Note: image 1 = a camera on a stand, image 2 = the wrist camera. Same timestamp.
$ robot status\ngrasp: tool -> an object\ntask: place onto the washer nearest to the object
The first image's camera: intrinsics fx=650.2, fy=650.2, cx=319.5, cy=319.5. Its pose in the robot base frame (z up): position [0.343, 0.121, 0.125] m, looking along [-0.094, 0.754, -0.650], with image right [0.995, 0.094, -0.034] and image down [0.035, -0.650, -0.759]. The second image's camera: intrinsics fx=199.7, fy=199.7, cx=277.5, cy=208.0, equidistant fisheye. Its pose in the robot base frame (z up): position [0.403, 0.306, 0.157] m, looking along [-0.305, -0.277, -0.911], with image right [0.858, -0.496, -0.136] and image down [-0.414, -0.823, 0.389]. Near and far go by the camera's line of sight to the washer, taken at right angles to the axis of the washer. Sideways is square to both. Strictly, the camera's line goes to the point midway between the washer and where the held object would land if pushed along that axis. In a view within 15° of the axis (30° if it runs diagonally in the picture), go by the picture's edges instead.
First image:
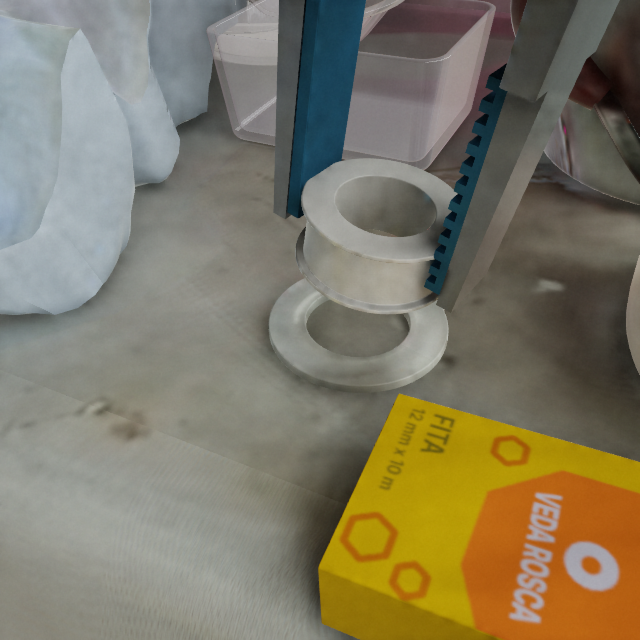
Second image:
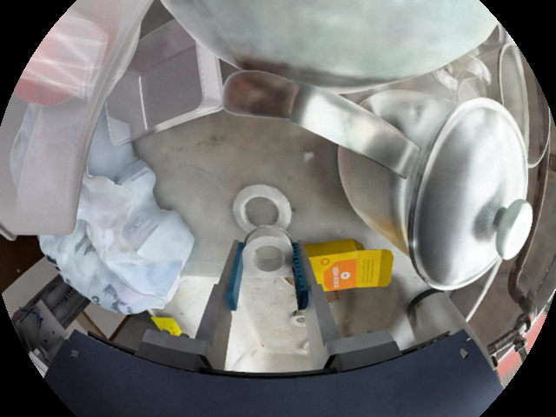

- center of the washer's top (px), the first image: [357, 319]
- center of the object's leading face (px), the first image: [373, 259]
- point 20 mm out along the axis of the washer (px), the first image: [358, 262]
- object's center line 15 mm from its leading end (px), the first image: [385, 206]
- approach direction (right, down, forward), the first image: [0.03, 0.76, 0.65]
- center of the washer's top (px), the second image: [261, 212]
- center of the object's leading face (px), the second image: [268, 246]
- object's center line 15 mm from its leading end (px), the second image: [268, 259]
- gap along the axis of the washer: 33 mm
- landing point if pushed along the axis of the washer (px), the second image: [275, 225]
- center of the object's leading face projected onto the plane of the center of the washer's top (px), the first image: [371, 361]
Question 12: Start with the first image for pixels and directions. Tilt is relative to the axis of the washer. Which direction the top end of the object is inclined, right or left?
It is inclined to the right.
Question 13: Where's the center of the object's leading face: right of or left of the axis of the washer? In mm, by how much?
right, 4 mm
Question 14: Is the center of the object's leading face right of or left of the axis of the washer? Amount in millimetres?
right, 4 mm
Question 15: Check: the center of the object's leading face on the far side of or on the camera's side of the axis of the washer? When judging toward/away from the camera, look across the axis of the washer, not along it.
camera's side
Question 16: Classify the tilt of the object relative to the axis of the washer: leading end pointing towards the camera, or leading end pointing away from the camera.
away
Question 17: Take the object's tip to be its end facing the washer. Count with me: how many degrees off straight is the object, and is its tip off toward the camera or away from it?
5 degrees, away from the camera.
